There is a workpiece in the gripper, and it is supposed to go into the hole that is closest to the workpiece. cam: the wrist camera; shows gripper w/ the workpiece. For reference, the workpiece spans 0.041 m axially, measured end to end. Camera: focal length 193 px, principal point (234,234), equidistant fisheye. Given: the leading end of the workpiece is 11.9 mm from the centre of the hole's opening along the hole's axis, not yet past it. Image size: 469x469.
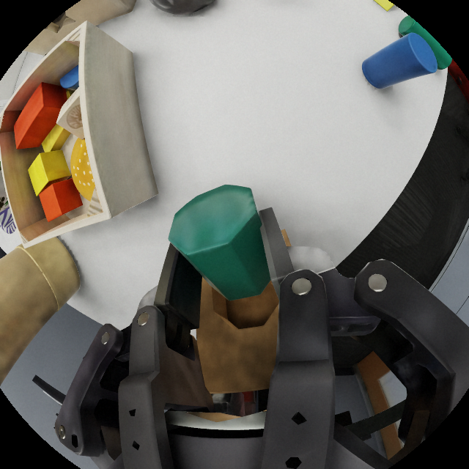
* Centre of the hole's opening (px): (242,294)
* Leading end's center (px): (240,268)
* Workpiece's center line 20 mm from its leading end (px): (226,245)
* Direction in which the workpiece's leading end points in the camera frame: [0.35, 0.66, 0.66]
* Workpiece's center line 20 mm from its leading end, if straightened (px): (228,249)
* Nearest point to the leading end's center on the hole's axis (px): (236,287)
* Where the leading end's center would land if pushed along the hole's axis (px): (246,276)
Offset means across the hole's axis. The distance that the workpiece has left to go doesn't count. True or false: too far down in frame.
False
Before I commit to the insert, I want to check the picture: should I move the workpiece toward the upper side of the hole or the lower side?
Move it toward the lower side in the picture.
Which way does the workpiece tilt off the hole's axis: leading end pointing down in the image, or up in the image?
Down
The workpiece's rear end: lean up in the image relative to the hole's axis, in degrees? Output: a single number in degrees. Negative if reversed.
7
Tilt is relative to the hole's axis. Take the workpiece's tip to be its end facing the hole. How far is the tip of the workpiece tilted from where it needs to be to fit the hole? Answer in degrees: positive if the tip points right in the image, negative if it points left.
+3°
